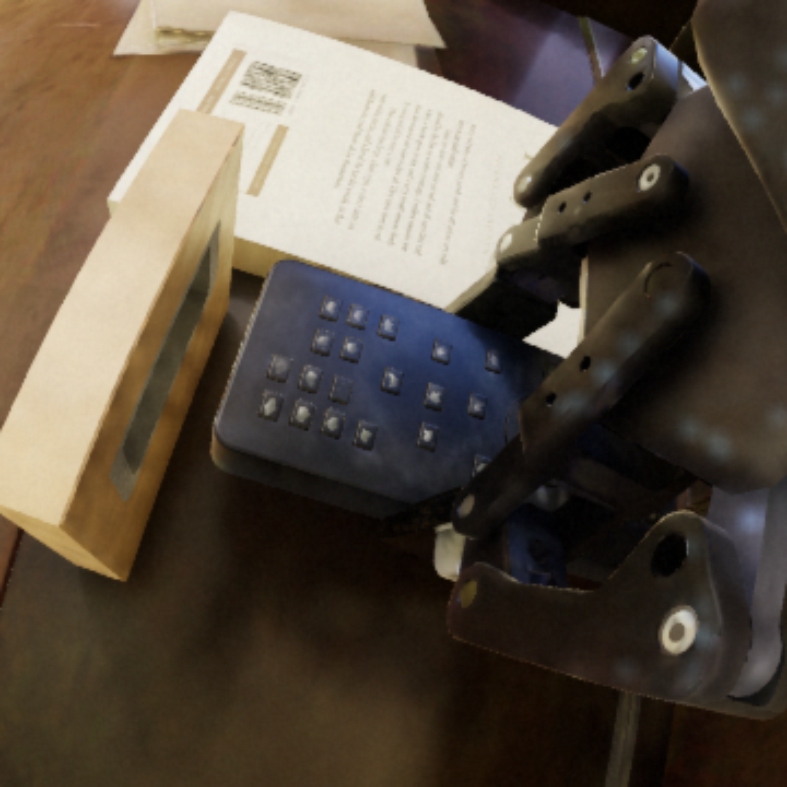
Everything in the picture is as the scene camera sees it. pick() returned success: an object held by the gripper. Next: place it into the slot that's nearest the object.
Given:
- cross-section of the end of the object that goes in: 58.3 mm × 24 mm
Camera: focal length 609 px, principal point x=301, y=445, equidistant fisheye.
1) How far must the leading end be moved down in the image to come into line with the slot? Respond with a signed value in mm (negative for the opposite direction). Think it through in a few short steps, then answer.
Leading end at x=239, y=358, slot at x=171, y=358
Gap along the axis ≈ 15.8 mm
Pushed straight in, it lands at x=184, y=341
Its miss has a component of 20.7 px up in the image
Scale that way ≈ 3.83 px/mm
Offset = 20.7 / 3.83 = 5.4 mm
=> +5.4
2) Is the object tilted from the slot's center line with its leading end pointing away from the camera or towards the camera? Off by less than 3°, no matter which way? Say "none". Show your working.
If it were straight, the object would be seen about 85° from end-on
It's seen about 86° from end-on
Its tail end leans 86 - 85 = 1° away from the camera, so its leading end points towards the camera
=> none
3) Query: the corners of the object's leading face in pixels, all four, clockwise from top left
x=273, y=257, x=263, y=300, x=207, y=462, x=209, y=433
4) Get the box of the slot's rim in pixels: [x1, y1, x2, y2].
[121, 241, 210, 479]
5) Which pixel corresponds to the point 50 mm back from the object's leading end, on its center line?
x=415, y=414
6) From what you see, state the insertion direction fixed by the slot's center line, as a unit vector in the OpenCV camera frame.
[-0.95, -0.30, -0.04]
